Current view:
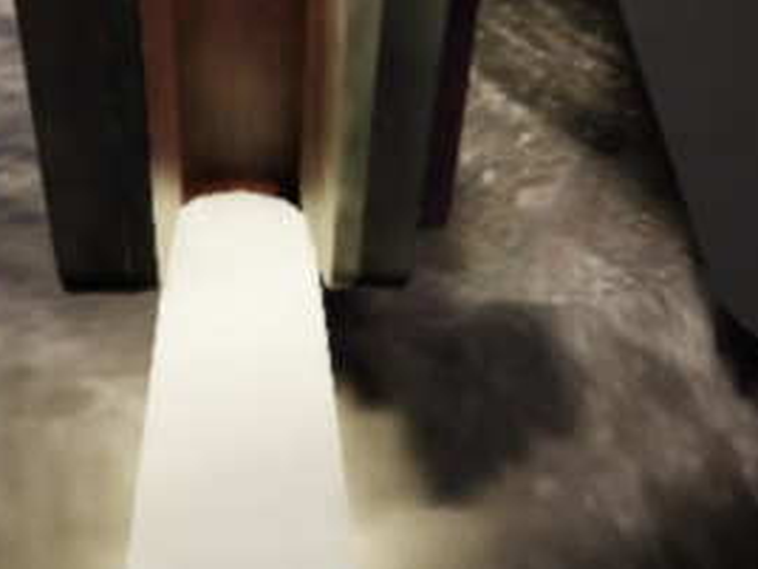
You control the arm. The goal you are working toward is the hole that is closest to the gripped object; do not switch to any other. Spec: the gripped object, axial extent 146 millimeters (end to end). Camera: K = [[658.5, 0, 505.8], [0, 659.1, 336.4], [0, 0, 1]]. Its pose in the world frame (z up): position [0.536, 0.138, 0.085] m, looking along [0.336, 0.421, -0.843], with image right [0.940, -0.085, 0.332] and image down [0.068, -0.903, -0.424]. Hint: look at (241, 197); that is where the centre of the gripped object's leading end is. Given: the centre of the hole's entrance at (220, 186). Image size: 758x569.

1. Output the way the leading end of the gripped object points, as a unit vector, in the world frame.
[-0.09, 0.83, -0.54]
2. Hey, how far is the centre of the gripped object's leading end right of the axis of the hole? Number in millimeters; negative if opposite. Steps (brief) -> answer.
Leading end at (241, 197), hole at (220, 186)
Gap along the axis ≈ 4.9 mm
Pushed straight in, it lands at (239, 181)
Its miss has a component of 19.9 px right
Scale that way ≈ 9.77 px/mm
Offset = 19.9 / 9.77 = 2.0 mm
Answer: 2.0
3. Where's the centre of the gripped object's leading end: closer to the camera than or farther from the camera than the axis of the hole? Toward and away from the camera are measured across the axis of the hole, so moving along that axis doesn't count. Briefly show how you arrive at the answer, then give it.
Leading end at (241, 197), hole at (220, 186)
Gap along the axis ≈ 4.9 mm
Pushed straight in, it lands at (239, 181)
Its miss has a component of 5.5 px closer to the camera
Scale that way ≈ 8.69 px/mm
Offset = 5.5 / 8.69 = 0.6 mm
Answer: Closer
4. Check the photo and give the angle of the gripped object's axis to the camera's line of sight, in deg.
21°
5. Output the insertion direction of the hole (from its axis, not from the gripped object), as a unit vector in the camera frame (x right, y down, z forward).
[-0.34, -0.54, 0.77]
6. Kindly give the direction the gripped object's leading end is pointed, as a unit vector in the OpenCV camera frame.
[-0.34, -0.53, 0.78]
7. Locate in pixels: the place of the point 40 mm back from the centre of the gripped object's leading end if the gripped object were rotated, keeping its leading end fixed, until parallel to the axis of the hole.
(262, 453)
